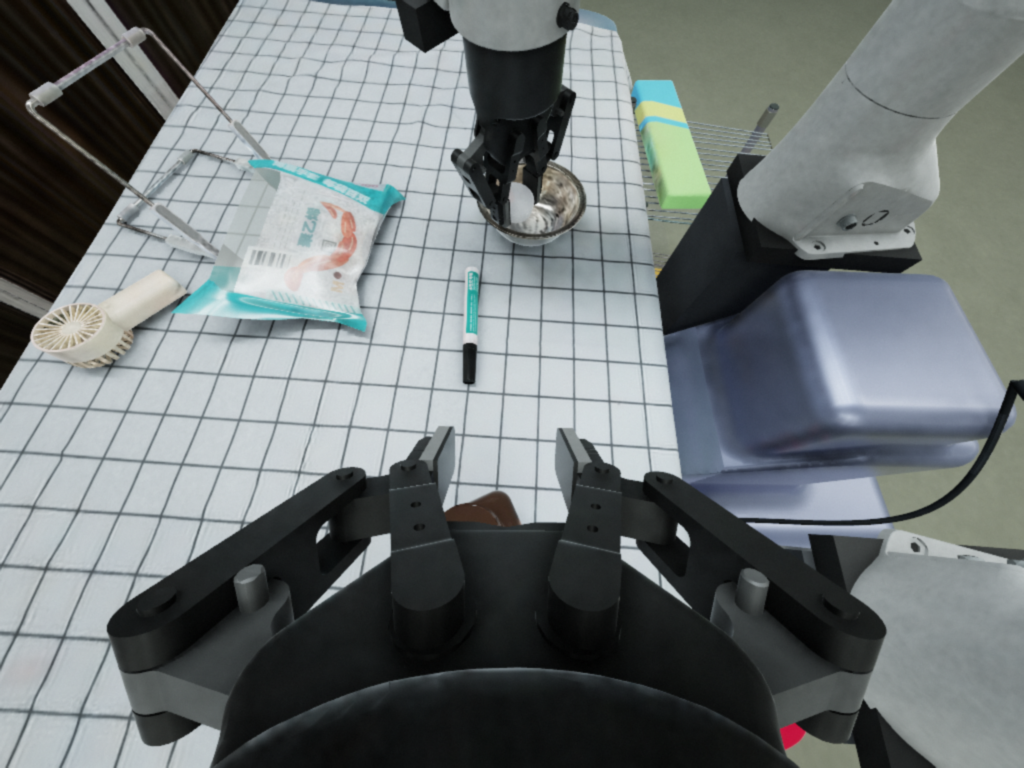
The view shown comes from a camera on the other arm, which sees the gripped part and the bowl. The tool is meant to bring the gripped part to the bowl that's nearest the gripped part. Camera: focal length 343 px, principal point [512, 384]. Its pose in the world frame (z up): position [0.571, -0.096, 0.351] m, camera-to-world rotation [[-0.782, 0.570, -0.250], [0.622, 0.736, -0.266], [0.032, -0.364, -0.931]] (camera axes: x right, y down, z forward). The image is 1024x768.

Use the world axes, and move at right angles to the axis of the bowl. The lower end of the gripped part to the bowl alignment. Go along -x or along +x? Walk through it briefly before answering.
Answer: Move right ≈ 20.0 mm, along [-0.74, 0.67, 0.00]
Move farther from the camera ≈ 30.6 mm, along [-0.67, -0.74, 0.00]
x: 20.0 × -0.74 + 30.6 × -0.67 = -35.3 mm
So: -x

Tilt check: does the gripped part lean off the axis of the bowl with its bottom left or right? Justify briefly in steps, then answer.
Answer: Bottom at [514, 206]
10 mm back along its center line: [515, 201]
If it were straight, that would be at [514, 199]
The difference has a component of 1.2 px right
At about 0.88 px/mm, that's 1.2 / 0.88 = 1.4 mm
Its top leans asin(1.4 / 10) = 8° that way, so its bottom points left
So: left

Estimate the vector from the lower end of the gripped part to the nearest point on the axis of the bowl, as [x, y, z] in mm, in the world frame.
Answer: [-35.4, -9.1, 0.0]

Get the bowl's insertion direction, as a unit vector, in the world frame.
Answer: [0.00, 0.00, -1.00]

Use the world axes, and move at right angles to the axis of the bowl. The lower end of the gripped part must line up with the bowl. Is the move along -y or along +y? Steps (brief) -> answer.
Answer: Move right ≈ 20.0 mm, along [-0.74, 0.67, 0.00]
Move farther from the camera ≈ 30.6 mm, along [-0.67, -0.74, 0.00]
y: 20.0 × 0.67 + 30.6 × -0.74 = -9.2 mm
So: -y

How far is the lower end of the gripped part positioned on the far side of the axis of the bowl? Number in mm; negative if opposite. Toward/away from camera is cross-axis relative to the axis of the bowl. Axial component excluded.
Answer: -30.6

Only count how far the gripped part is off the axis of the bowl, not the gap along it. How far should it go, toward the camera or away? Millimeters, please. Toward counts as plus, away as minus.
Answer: -30.6 mm

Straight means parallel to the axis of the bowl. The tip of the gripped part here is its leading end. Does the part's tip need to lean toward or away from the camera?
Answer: It needs to lean toward the camera.

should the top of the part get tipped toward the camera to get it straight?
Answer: no

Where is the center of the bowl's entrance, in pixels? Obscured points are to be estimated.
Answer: [532, 196]

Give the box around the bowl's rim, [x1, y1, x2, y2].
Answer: [483, 162, 581, 234]

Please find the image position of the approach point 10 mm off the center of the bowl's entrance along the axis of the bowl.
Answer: [532, 189]

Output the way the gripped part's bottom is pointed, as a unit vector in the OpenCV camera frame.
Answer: [-0.15, 0.12, 0.98]

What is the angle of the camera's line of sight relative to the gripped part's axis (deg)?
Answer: 35

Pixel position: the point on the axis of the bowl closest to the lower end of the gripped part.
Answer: [532, 189]

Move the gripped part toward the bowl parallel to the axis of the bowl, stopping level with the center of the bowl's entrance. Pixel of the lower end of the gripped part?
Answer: [514, 213]
